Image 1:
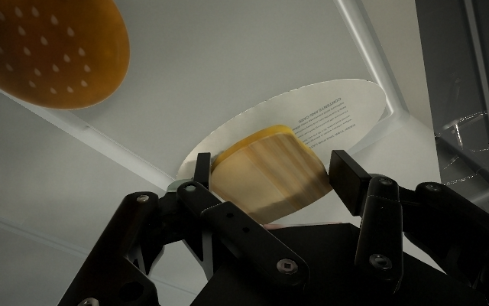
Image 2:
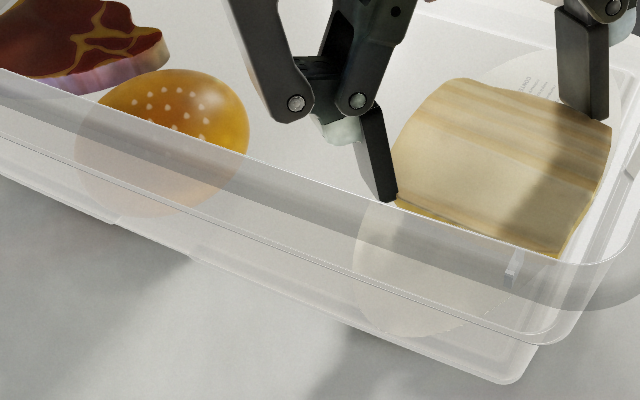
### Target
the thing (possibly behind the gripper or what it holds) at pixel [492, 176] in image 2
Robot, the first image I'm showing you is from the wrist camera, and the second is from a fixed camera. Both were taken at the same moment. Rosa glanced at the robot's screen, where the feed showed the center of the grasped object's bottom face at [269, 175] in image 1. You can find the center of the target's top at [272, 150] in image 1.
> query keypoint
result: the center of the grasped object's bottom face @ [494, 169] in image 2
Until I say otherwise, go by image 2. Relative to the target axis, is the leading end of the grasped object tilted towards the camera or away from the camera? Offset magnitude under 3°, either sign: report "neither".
neither
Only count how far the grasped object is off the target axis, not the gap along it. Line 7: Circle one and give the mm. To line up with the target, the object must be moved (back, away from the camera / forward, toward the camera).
Back, away from the camera, 8.2 mm
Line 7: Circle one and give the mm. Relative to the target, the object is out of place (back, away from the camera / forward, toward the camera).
Forward, toward the camera, 8.2 mm
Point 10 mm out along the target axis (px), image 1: [275, 161]
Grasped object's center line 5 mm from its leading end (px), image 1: [270, 181]
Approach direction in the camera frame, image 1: [-0.08, -0.66, 0.75]
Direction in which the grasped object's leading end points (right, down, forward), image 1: [-0.08, -0.65, 0.75]
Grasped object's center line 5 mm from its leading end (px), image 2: [494, 160]
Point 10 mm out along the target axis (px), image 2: [493, 159]
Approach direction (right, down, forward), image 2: [0.13, 0.57, 0.81]
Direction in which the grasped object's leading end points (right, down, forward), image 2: [0.13, 0.57, 0.81]
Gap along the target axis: 15.0 mm
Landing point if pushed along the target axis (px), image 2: [492, 194]
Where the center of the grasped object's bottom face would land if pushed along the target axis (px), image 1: [265, 158]
